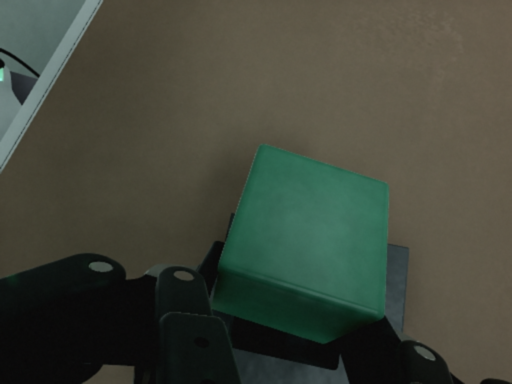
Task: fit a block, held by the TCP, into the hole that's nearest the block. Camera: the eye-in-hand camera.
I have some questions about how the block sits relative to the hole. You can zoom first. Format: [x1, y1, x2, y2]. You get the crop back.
[180, 84, 480, 384]
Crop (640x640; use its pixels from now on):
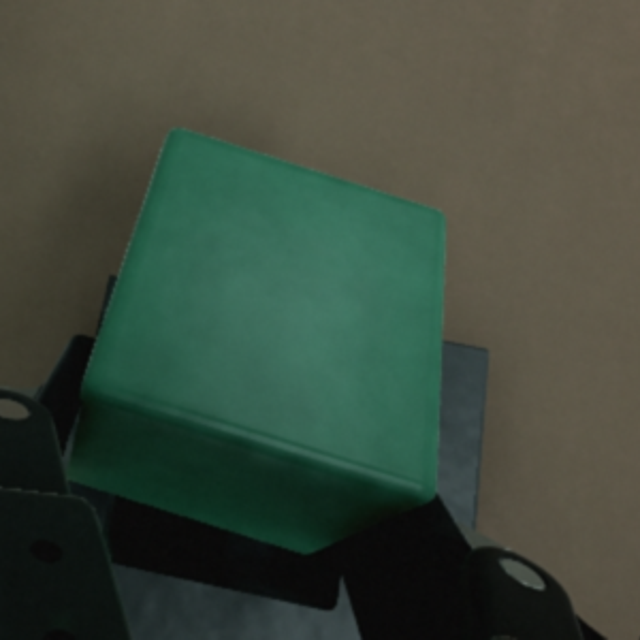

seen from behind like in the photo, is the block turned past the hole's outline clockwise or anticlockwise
clockwise

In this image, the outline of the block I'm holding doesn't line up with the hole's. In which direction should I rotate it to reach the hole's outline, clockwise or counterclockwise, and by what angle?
Counterclockwise, 5°.

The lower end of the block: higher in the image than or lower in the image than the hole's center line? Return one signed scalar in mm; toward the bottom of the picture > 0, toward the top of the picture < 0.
-12.9

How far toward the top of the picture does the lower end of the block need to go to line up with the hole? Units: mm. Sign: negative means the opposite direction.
-12.9

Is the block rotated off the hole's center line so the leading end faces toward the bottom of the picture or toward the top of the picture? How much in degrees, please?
Down, 16 degrees

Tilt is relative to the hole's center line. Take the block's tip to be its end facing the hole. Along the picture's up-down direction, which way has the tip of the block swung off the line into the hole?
Downward

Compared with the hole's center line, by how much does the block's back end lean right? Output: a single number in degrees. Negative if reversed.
11

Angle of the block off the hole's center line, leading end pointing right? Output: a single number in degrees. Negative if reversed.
-11
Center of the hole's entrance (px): [235, 460]
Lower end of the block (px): [212, 397]
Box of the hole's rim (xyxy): [96, 324, 366, 613]
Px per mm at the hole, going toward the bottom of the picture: 4.8
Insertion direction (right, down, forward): [0.01, 0.27, 0.96]
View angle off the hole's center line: 5 degrees
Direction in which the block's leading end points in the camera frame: [-0.17, 0.53, 0.83]

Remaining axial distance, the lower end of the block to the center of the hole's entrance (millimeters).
Can't tell exactly from nearly end-on: about 1 to 19 mm. A look from the side would help.
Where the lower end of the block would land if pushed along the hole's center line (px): [209, 399]
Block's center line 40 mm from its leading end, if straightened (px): [227, 384]
